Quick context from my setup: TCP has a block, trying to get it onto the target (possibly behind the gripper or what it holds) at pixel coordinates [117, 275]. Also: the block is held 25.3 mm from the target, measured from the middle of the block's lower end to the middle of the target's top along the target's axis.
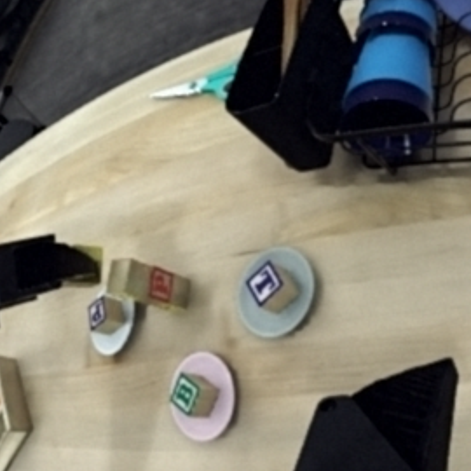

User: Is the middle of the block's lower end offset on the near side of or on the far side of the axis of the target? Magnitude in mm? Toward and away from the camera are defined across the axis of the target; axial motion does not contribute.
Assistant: Unclear from this view: somewhere between 2.0 mm to the near side and 10.0 mm to the far side. I'd look again from closer, or from another side.

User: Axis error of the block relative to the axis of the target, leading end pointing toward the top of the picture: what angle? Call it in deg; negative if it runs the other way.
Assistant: 14

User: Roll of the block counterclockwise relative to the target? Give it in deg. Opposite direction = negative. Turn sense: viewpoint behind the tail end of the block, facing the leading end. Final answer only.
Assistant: 3

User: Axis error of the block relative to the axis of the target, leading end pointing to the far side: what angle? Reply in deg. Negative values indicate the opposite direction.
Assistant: -16

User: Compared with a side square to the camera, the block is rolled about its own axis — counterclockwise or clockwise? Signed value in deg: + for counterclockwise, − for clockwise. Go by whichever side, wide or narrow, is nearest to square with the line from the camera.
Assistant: 10
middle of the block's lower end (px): (97, 268)
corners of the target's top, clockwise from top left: (111, 259), (130, 257), (124, 293), (104, 294)
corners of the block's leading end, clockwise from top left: (92, 253), (103, 246), (101, 283), (91, 288)
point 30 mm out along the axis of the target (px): (93, 266)
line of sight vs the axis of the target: 53 degrees
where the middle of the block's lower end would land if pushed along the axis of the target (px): (117, 275)
